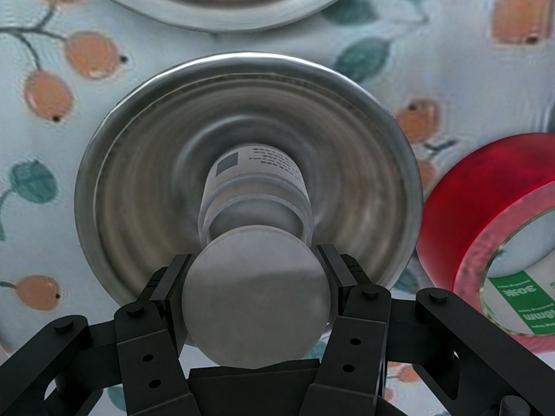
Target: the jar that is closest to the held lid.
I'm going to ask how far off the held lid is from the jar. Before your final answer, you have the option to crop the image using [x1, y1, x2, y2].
[80, 166, 330, 416]
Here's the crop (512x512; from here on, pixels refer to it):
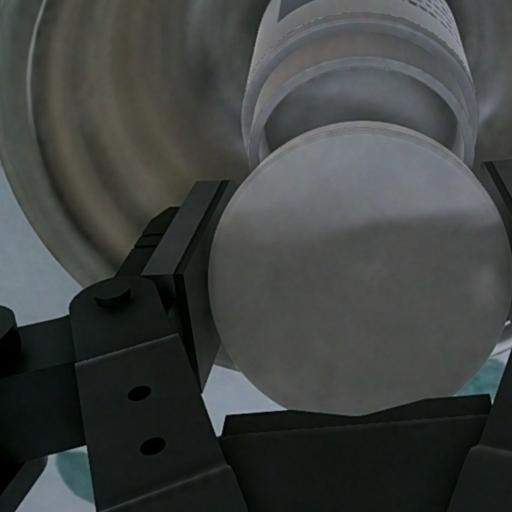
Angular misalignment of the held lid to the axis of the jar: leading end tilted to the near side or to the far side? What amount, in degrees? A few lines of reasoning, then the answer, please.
Leading end at [362, 260]
10 mm back along its center line: [361, 276]
If it were straight, that would be at [363, 299]
The difference has a component of 19.3 px to the near side
At about 4.49 px/mm, that's 19.3 / 4.49 = 4.3 mm
Its rear end leans asin(4.3 / 10) = 25° that way, so its leading end points to the far side
=> 25° to the far side
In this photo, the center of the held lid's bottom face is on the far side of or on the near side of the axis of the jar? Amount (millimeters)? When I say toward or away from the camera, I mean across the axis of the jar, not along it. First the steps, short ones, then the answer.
Leading end at [362, 260], jar at [362, 158]
Gap along the axis ≈ 14.9 mm
Pushed straight on, it lands at [361, 210]
Its miss has a component of 52.4 px to the far side
Scale that way ≈ 4.25 px/mm
Offset = 52.4 / 4.25 = 12.3 mm
=> 12.3 mm to the far side
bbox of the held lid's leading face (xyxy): [221, 121, 502, 397]
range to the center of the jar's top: 15.7 cm
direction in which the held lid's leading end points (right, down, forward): [-0.04, -0.05, 1.00]
